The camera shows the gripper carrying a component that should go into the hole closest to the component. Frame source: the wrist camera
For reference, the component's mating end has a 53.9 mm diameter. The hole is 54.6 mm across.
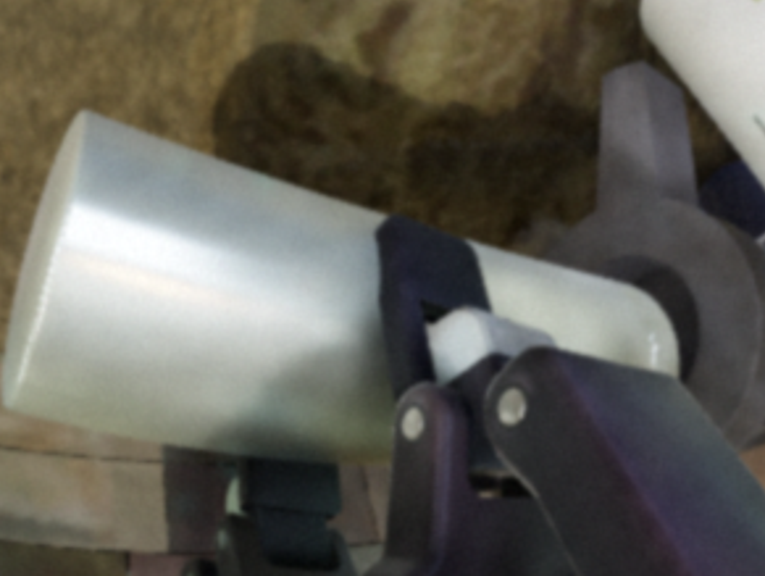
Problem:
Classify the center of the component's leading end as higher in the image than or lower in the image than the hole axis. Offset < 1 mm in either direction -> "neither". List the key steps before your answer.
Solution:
Leading end at (600, 371), hole at (623, 338)
Gap along the axis ≈ 16.2 mm
Pushed straight in, it lands at (630, 373)
Its miss has a component of 34.4 px toward the bottom of the picture
Scale that way ≈ 3.15 px/mm
Offset = 34.4 / 3.15 = 10.9 mm
=> Lower
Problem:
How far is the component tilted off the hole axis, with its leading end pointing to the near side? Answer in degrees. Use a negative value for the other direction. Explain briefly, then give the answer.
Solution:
If it were straight, the component would be seen about 35° from end-on
It's seen about 36° from end-on
Its back end leans 36 - 35 = 1° to the far side, so its leading end points to the near side
=> +1
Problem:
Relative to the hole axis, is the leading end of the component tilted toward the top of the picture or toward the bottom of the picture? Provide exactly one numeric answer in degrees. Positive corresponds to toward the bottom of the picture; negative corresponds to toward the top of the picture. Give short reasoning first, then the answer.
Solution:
Leading end at (600, 371)
50 mm back along its center line: (478, 358)
If it were straight, that would be at (480, 359)
The difference has a component of 0.6 px toward the top of the picture
At about 4.07 px/mm, that's 0.6 / 4.07 = 0.1 mm
Its back end leans asin(0.1 / 50) = 0° that way
=> 0
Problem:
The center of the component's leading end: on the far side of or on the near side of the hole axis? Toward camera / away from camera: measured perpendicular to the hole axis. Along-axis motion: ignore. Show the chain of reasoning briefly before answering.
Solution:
Leading end at (600, 371), hole at (623, 338)
Gap along the axis ≈ 16.2 mm
Pushed straight in, it lands at (630, 373)
Its miss has a component of 12.1 px to the near side
Scale that way ≈ 2.63 px/mm
Offset = 12.1 / 2.63 = 4.6 mm
=> Near side
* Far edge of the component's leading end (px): (533, 361)
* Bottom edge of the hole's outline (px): (609, 422)
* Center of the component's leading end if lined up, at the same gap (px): (594, 334)
